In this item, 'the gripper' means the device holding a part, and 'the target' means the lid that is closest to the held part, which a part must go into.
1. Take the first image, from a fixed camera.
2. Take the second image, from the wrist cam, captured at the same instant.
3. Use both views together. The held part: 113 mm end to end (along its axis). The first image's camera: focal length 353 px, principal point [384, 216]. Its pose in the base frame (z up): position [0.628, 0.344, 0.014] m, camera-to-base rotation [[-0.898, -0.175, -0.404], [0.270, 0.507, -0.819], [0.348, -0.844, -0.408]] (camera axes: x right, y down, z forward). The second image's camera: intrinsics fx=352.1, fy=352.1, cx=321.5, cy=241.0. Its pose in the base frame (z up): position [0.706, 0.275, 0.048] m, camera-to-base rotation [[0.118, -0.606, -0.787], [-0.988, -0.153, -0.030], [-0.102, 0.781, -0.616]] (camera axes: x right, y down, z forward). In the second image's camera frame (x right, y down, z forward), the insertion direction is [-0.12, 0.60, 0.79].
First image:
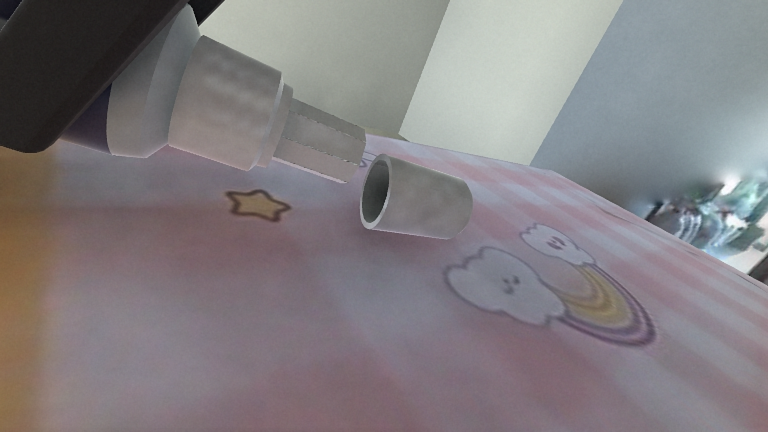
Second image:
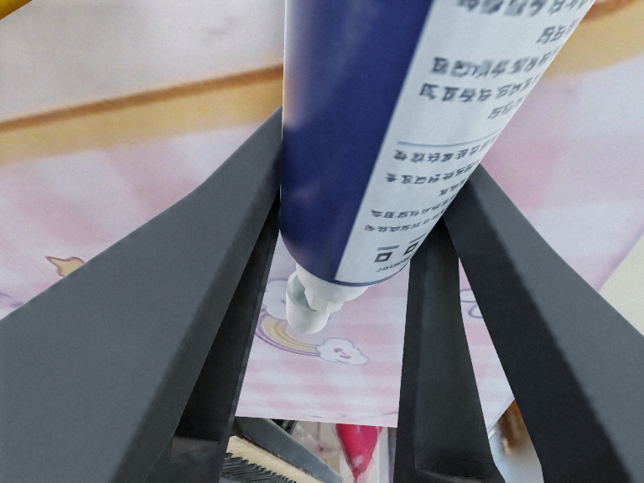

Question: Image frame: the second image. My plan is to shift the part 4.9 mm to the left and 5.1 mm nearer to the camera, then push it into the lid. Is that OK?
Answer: No. That move goes the wrong way. Swing the part's tail end 7° further from the camera, pivoting on its leading end. Move the part 4.9 mm to the left and 5.1 mm further from the camera. Then guide it straight in.
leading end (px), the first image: [352, 156]
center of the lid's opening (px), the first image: [374, 191]
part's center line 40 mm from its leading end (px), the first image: [159, 80]
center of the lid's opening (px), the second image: [312, 288]
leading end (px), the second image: [325, 294]
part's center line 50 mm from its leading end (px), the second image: [355, 204]
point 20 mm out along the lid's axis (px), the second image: [318, 255]
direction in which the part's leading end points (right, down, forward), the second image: [-0.12, 0.51, 0.85]
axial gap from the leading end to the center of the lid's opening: 6.5 mm
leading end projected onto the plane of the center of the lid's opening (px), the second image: [323, 303]
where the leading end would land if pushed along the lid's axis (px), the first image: [377, 163]
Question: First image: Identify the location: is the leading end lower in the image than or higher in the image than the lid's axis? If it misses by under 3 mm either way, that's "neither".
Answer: higher
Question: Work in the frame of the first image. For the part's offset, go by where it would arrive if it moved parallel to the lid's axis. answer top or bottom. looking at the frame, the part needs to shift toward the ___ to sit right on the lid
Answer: bottom
